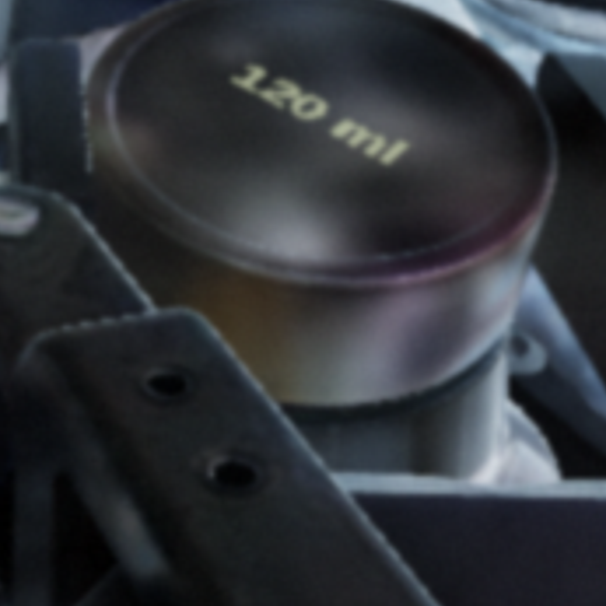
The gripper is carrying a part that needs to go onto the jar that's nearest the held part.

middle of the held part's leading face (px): [295, 232]
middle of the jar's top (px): [293, 301]
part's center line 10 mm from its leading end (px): [308, 160]
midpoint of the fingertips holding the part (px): [298, 119]
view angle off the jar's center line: 61 degrees
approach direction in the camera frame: [0.07, 0.94, 0.33]
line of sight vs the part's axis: 49 degrees
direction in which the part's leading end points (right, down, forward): [-0.03, 0.81, 0.58]
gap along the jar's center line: 8.8 mm
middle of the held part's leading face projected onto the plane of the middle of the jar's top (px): [296, 305]
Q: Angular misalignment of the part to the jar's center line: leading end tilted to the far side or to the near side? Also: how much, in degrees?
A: 15 degrees to the far side
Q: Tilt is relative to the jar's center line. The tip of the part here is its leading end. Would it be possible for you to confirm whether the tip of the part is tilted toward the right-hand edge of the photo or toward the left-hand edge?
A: It is tilted toward the left-hand edge.
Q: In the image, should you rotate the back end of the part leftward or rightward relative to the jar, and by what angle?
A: Leftward, 8°
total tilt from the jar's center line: 17 degrees
